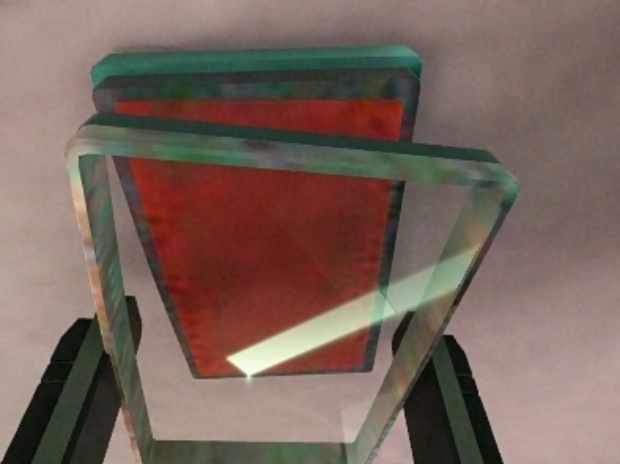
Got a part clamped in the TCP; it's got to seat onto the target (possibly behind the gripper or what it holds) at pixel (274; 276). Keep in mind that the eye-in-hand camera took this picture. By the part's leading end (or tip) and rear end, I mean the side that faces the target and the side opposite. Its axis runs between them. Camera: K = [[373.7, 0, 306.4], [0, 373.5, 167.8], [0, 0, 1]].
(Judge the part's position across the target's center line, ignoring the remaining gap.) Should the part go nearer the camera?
Yes

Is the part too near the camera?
No

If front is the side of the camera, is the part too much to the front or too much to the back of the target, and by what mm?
Too much to the back, 5.9 mm.

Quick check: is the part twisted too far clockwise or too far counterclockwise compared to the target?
clockwise

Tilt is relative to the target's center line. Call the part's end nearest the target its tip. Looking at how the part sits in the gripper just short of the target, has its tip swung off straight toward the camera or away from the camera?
Its tip has swung 1.7° away from the camera.

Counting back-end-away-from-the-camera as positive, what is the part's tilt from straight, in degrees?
-1.7 degrees
